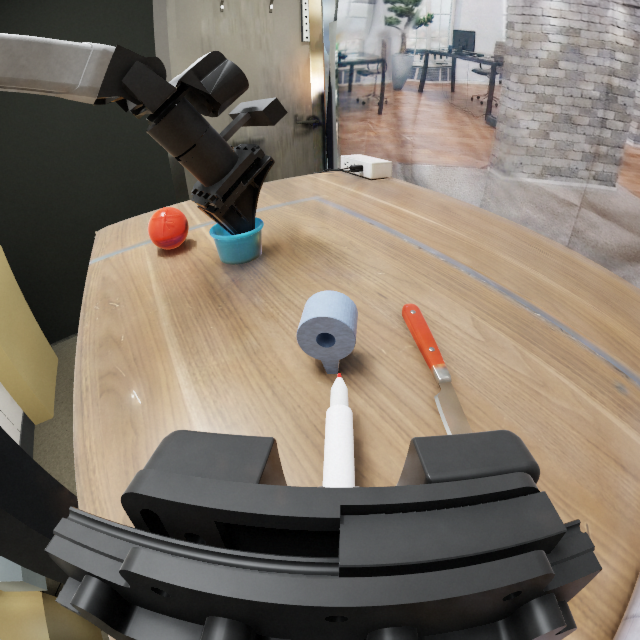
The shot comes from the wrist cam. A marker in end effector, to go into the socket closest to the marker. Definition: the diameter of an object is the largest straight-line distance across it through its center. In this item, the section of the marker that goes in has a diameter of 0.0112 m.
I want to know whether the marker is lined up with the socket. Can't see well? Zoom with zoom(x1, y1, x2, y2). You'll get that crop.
zoom(260, 300, 390, 430)
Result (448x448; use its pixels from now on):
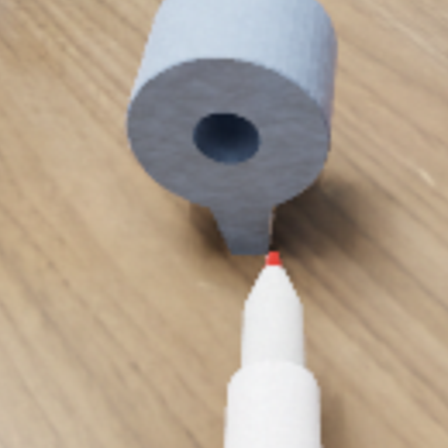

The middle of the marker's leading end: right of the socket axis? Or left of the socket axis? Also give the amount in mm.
Right, 13 mm

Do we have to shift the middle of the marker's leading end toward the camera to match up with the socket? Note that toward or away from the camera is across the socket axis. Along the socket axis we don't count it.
Yes

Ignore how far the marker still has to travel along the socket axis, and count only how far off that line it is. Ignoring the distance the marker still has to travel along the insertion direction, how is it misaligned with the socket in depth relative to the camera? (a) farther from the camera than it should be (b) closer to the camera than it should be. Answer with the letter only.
a

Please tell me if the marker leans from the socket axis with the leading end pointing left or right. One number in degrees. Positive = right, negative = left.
-4.6

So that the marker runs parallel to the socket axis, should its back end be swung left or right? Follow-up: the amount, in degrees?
Left, 4.6 degrees

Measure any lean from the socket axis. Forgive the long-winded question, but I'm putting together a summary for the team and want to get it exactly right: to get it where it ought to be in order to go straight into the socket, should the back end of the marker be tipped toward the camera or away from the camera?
Away
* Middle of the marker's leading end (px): [273, 252]
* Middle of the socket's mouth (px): [226, 138]
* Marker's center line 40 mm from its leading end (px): [273, 397]
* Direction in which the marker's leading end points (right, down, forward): [0.05, -0.50, 0.87]
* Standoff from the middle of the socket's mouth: 25 mm
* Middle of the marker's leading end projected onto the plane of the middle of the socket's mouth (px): [284, 169]
